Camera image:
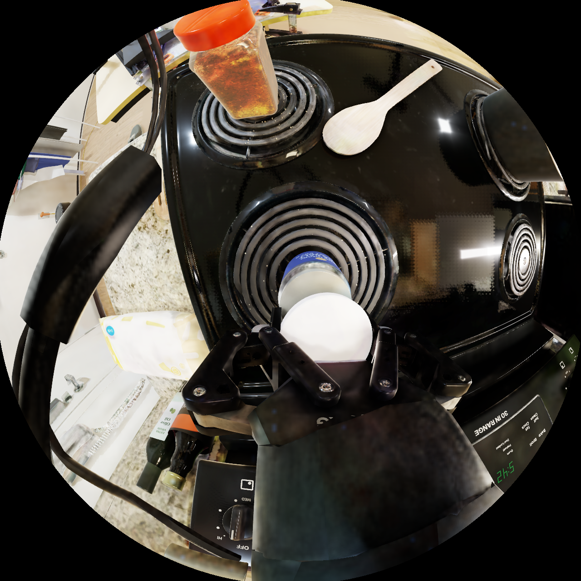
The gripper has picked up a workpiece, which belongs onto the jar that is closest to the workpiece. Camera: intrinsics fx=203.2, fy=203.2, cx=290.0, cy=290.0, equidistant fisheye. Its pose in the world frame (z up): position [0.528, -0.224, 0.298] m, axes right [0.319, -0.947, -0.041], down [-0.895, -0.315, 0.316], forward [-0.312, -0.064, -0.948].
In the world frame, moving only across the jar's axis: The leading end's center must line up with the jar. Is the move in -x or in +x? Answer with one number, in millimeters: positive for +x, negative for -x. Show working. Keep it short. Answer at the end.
Move right ≈ -1.4 mm, along [0.53, -0.85, 0.00]
Move away from the camera ≈ -14.3 mm, along [-0.85, -0.53, 0.00]
x: -1.4 × 0.53 + -14.3 × -0.85 = 11.4 mm
Answer: 11.4
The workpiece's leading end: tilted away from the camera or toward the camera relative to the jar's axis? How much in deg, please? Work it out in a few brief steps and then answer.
If it were straight, the workpiece would be seen about 33° from end-on
It's seen about 22° from end-on
Its rear end leans 33 - 22 = 11° toward the camera, so its leading end points away from the camera
Answer: Away, 11°
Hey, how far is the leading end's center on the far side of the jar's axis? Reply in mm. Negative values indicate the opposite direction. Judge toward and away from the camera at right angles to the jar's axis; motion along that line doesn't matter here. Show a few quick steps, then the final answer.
Leading end at (324, 338), jar at (316, 306)
Gap along the axis ≈ 25.8 mm
Pushed straight on, it lands at (321, 321)
Its miss has a component of 15.8 px away from the camera
Scale that way ≈ 1.11 px/mm
Offset = 15.8 / 1.11 = 14.2 mm
Answer: 14.2
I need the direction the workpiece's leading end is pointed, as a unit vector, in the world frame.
[-0.24, 0.01, -0.97]
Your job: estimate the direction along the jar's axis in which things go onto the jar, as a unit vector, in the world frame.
[0.00, 0.00, -1.00]
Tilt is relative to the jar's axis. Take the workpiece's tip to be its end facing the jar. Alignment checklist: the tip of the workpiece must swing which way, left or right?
right
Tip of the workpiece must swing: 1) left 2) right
2
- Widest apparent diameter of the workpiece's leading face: 92 px
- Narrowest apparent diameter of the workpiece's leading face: 83 px
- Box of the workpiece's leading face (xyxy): [278, 292, 367, 378]
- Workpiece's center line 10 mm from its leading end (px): (327, 343)
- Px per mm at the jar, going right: 1.2
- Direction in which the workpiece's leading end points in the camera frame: [-0.04, -0.09, 0.99]
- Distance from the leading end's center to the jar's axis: 14.4 mm
